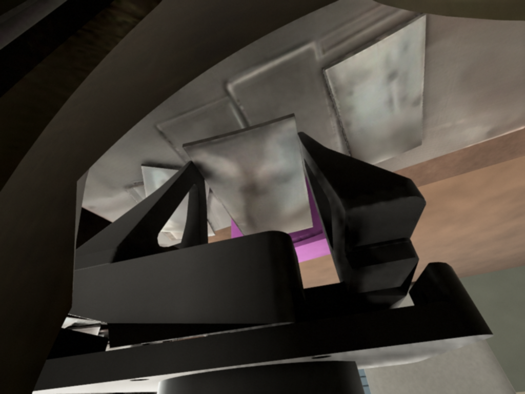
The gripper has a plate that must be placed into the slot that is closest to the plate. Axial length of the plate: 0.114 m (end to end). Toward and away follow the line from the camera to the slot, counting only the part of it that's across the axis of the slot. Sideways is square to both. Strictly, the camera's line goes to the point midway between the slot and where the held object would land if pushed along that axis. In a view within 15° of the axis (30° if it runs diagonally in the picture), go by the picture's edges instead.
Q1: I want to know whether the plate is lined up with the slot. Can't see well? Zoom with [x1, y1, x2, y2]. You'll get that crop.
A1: [120, 20, 410, 310]
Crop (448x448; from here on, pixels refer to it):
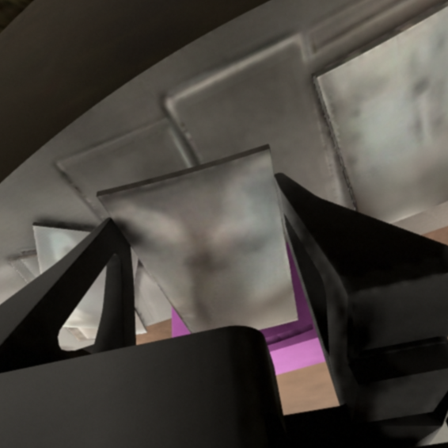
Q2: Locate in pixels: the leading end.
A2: (245, 329)
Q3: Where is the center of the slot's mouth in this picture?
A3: (263, 342)
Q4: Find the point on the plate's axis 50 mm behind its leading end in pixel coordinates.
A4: (225, 280)
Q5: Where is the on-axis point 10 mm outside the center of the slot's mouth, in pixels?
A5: (256, 336)
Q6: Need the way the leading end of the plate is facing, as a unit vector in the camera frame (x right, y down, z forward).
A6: [0.25, 0.58, 0.78]
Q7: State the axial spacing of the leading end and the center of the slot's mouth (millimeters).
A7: 15 mm
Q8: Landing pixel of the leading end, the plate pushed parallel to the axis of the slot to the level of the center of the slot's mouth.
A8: (255, 339)
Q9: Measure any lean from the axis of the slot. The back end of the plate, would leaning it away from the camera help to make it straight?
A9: Yes
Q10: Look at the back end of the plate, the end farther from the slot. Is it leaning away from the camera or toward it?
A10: Toward it
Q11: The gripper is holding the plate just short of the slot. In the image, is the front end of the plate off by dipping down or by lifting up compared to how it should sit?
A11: down
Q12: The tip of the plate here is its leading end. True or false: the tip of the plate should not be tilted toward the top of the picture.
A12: False
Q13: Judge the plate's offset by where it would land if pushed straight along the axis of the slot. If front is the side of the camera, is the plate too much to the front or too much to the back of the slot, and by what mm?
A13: Too much to the back, 6 mm.
